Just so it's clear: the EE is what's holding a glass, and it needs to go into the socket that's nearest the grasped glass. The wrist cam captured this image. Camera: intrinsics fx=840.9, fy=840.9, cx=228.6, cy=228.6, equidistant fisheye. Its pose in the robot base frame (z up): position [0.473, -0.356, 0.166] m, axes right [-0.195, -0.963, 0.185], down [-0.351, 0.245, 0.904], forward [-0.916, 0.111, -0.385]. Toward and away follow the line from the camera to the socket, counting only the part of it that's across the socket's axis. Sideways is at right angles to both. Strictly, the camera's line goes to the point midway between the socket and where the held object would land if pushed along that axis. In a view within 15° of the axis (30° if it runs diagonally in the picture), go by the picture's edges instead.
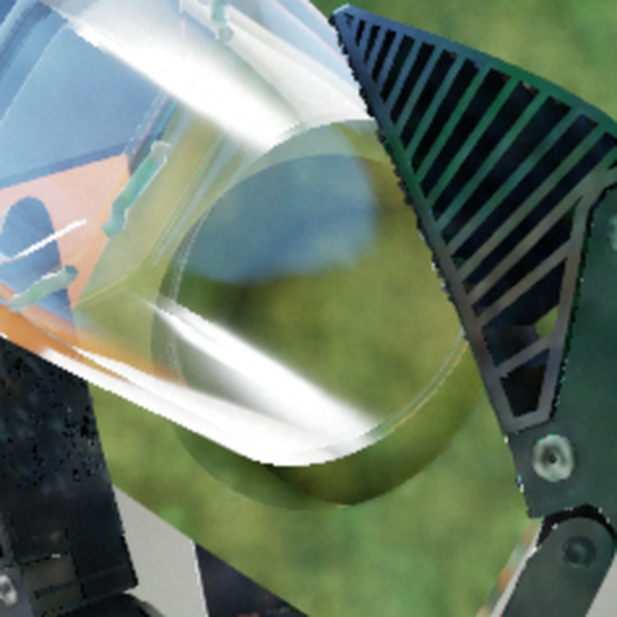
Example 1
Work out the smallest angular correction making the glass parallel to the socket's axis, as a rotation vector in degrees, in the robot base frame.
[3, -11, -10]
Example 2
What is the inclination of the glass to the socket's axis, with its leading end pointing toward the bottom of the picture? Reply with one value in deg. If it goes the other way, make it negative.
1
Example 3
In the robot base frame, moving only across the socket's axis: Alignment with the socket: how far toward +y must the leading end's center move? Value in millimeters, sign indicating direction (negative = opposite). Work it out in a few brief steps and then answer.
Move toward the bottom of the picture ≈ 9.0 mm, along [-0.18, 0.70, 0.69]
Move away from the viewer ≈ 0.2 mm, along [-0.17, 0.67, -0.72]
y: 9.0 × 0.7 + 0.2 × 0.67 = 6.4 mm
Answer: 6.4
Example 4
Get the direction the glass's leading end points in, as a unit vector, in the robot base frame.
[-0.89, -0.40, 0.20]
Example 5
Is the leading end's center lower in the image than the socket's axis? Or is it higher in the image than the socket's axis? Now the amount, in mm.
higher, 9.0 mm
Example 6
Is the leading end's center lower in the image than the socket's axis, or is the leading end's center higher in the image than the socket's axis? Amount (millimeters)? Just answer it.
higher, 9.0 mm
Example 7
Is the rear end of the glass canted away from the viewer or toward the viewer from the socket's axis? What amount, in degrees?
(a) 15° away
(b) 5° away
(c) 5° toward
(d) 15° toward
a
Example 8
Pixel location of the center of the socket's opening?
(309, 326)
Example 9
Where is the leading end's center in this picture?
(313, 276)
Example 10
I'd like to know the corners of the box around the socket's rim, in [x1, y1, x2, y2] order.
[151, 154, 491, 510]
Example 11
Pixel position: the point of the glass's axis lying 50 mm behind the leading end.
(138, 158)
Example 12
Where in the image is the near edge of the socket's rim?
(465, 420)
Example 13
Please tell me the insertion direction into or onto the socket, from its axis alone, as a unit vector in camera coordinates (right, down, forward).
[0.43, 0.28, 0.86]
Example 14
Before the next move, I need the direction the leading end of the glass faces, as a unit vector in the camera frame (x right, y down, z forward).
[0.60, 0.40, 0.69]
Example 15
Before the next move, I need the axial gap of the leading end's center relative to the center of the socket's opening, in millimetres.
12.2 mm
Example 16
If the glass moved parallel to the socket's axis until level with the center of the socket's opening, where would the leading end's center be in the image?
(333, 289)
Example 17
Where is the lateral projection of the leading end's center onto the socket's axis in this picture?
(288, 315)
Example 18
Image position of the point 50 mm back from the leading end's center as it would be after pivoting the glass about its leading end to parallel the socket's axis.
(193, 194)
